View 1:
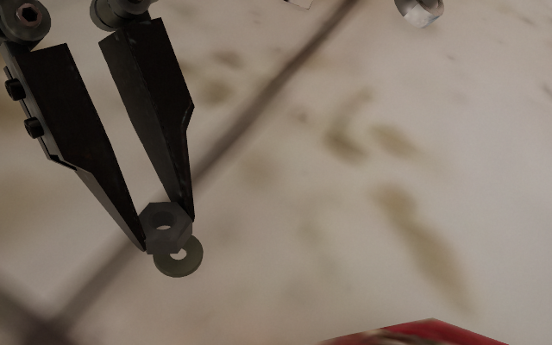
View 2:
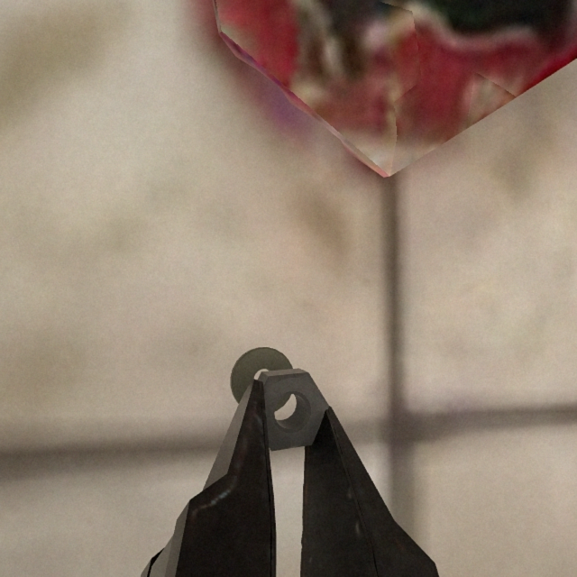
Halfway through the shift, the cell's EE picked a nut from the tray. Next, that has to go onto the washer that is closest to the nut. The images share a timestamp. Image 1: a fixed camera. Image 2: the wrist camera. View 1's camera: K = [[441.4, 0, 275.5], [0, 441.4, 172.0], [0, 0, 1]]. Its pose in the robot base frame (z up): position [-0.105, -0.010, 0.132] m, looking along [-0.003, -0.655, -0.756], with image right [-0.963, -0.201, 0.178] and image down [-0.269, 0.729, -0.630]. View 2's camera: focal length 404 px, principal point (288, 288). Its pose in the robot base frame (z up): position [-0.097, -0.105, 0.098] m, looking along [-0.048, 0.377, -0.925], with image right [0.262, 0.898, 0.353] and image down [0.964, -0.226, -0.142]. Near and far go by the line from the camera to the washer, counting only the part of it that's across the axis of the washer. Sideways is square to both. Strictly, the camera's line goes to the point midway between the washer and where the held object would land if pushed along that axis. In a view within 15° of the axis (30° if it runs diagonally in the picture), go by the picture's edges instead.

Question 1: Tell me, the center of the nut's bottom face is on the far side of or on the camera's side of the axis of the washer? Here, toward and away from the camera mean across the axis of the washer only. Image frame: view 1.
Far side
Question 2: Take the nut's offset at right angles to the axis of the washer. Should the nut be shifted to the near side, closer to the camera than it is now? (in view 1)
Yes
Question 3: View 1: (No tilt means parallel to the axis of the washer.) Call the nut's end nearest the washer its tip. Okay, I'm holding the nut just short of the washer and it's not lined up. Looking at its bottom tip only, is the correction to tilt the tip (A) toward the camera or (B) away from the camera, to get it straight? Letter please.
B
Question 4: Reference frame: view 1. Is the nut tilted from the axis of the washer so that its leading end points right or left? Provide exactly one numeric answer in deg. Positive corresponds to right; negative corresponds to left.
2.4
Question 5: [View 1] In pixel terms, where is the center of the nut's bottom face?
(164, 235)
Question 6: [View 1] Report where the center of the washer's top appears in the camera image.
(178, 252)
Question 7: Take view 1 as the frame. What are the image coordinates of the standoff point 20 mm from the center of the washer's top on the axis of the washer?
(179, 217)
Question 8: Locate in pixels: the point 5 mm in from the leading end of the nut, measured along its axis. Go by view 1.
(163, 225)
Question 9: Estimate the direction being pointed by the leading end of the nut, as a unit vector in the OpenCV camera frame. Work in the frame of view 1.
[-0.12, 0.70, 0.70]
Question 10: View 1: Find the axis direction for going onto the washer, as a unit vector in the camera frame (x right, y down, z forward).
[-0.18, 0.63, 0.76]
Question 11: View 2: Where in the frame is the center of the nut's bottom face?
(280, 403)
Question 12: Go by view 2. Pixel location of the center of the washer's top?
(264, 380)
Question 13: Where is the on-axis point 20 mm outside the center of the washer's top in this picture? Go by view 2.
(295, 387)
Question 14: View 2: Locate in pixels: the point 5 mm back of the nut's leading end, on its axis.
(287, 408)
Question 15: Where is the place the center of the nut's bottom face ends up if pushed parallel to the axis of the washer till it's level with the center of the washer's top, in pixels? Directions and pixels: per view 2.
(269, 399)
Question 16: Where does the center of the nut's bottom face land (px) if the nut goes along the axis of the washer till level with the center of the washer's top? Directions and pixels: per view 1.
(164, 248)
